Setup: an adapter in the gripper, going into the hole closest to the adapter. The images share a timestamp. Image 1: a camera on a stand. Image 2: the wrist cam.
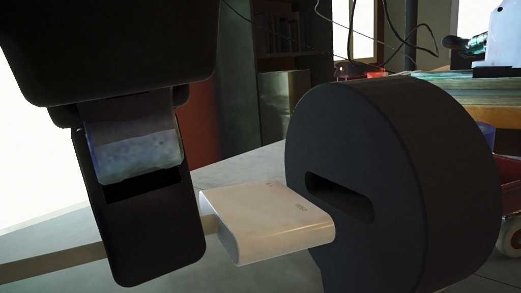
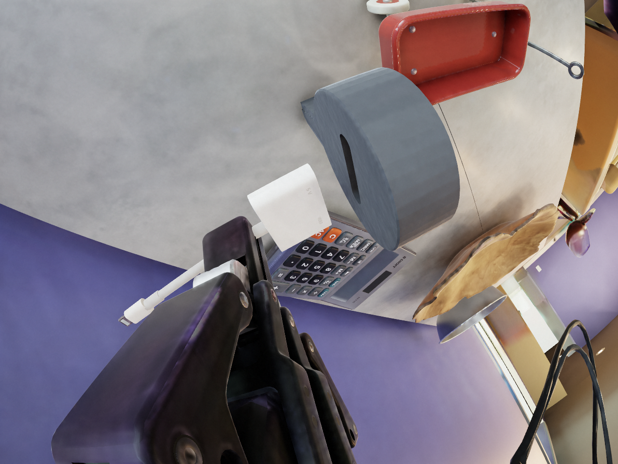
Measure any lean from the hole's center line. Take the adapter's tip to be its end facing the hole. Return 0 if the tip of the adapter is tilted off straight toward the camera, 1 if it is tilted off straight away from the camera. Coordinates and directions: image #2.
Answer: 1
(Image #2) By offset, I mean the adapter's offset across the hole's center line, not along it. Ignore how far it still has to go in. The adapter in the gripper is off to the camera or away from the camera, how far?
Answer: Away from the camera, 2.2 mm.
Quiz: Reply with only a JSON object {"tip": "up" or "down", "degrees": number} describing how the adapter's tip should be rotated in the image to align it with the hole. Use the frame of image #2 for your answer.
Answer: {"tip": "down", "degrees": 2.5}
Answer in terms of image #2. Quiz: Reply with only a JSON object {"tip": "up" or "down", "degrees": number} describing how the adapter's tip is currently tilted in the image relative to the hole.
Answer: {"tip": "up", "degrees": 2.5}
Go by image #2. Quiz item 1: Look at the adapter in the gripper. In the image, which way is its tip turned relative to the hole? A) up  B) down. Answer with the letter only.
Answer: A
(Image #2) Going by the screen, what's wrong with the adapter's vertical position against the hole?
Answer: It's low
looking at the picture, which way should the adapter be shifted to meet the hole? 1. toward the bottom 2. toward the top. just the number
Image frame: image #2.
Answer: 2
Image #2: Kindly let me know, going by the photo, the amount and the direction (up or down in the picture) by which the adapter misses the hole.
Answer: Down, 3.9 mm
